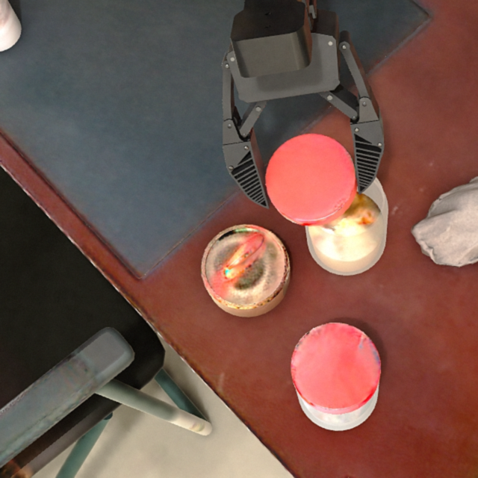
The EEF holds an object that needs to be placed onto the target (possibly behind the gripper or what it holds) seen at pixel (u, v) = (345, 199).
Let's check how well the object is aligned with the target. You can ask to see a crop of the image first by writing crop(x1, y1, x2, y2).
crop(190, 70, 450, 330)
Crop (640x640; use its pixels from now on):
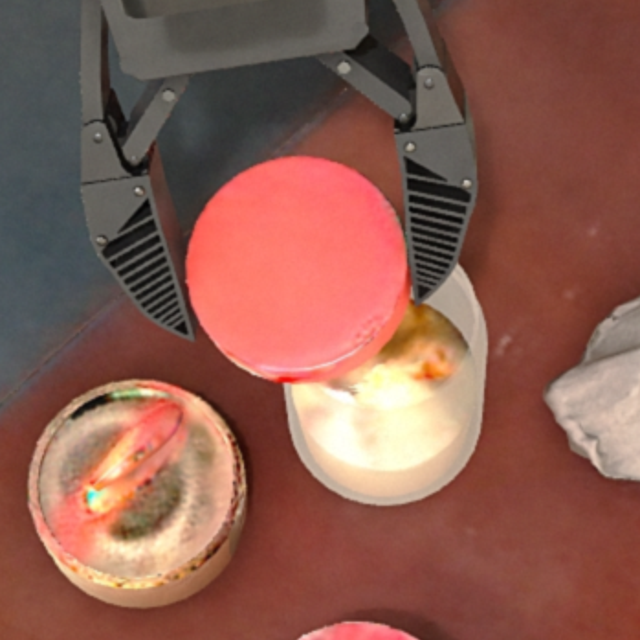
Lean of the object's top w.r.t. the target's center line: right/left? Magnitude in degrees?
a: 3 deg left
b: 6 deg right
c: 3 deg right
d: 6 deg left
d
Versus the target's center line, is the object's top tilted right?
no
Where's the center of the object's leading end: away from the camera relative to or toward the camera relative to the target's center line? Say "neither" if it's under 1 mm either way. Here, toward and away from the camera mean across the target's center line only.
away
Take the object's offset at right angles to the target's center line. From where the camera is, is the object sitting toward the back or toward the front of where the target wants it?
back
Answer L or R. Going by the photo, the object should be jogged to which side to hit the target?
R
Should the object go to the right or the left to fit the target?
It should go to the right.
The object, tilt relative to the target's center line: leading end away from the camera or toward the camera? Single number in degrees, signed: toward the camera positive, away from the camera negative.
-7
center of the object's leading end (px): (302, 275)
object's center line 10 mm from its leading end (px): (298, 267)
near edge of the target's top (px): (388, 410)
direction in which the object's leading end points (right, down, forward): [0.19, 0.19, 0.96]
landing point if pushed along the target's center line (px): (305, 309)
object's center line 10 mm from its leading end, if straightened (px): (300, 263)
